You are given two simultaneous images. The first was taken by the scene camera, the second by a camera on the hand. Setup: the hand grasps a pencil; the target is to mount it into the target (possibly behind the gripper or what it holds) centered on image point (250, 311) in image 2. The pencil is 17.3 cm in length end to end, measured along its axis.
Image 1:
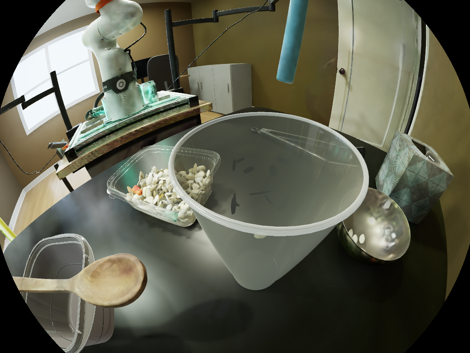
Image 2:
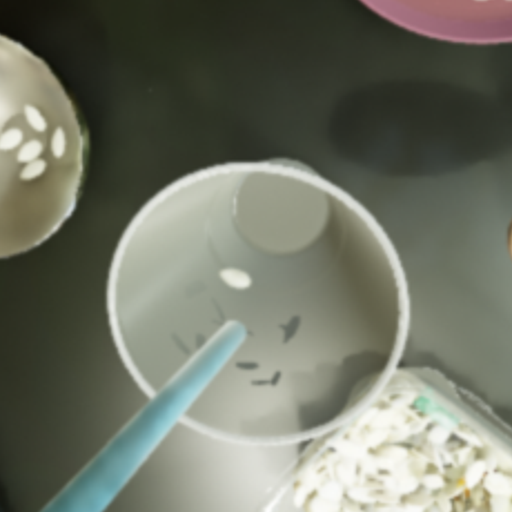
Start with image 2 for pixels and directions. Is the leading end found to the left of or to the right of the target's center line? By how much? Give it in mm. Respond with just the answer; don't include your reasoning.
Left, 2.5 mm
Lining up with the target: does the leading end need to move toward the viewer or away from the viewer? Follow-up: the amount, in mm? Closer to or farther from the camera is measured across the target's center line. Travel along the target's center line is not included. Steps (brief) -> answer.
Image 2: leading end at (235, 331), target at (250, 311)
Image 1: leading end at (284, 82), target at (271, 142)
Let g be the gap along the axis, d the offset away from image 2's camera, and s the offset to the right in image 2
s ≈ -2.5 mm
In image 2 it looks 6.4 mm out along the axis: 0.37 g + 0.93 d + 0.02 s = 6.4
In image 1 it looks 24.5 mm out along the axis: 0.88 g + 0.45 d - 0.13 s = 24.5
Solving: g = 30.0 mm, d = -5.0 mm
Answer: Away, 5.0 mm
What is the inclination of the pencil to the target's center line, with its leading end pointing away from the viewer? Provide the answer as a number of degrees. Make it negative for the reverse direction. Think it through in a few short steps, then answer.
Leading end at (235, 331)
50 mm back along its center line: (169, 404)
If it were straight, that would be at (204, 425)
The difference has a component of 6.2 px toward the viewer
At about 4.3 px/mm, that's 6.2 / 4.3 = 1.4 mm
Its tail end leans asin(1.4 / 50) = 2° that way, so its leading end points away from the viewer
Answer: +2
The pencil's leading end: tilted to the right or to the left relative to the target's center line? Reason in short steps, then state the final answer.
Leading end at (235, 331)
50 mm back along its center line: (169, 404)
If it were straight, that would be at (204, 425)
The difference has a component of 40.2 px to the left
At about 4.88 px/mm, that's 40.2 / 4.88 = 8.2 mm
Its tail end leans asin(8.2 / 50) = 9° that way, so its leading end points to the right
Answer: Right
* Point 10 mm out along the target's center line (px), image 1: (272, 123)
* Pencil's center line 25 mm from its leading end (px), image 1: (295, 22)
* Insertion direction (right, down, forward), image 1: [0.05, 0.77, 0.64]
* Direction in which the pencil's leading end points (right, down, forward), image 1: [-0.12, 0.75, 0.65]
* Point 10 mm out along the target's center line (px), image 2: (246, 323)
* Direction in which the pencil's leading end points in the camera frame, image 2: [0.36, -0.15, 0.92]
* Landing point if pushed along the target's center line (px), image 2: (247, 295)
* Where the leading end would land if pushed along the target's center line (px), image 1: (279, 147)
